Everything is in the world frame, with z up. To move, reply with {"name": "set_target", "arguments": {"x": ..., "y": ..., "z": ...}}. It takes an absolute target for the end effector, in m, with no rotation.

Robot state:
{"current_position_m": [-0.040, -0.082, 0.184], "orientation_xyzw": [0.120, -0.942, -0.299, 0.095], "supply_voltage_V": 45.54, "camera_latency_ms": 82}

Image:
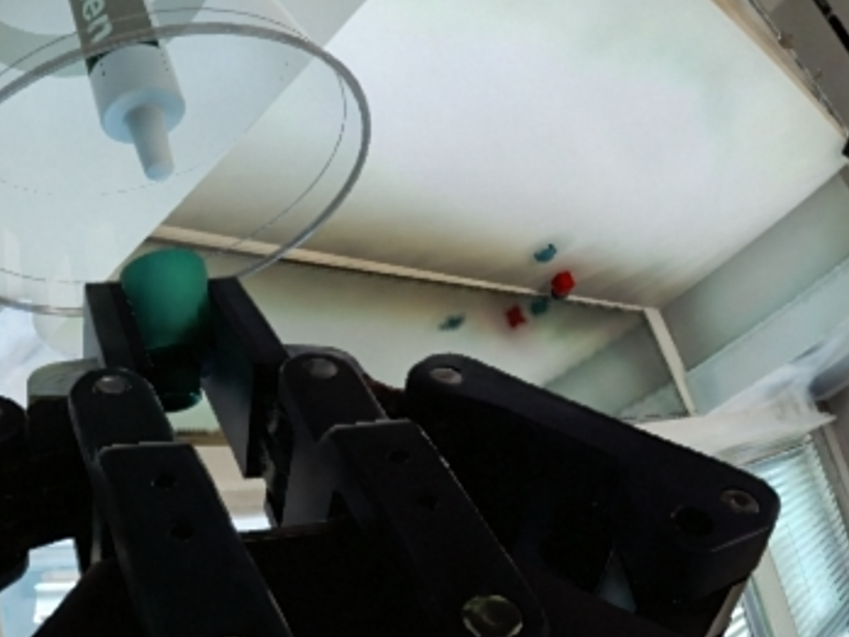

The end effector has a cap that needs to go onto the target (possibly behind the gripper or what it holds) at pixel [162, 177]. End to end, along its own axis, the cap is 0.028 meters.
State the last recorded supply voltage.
45.54 V
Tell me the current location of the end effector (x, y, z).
[-0.040, -0.082, 0.184]
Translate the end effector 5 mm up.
{"name": "set_target", "arguments": {"x": -0.040, "y": -0.082, "z": 0.189}}
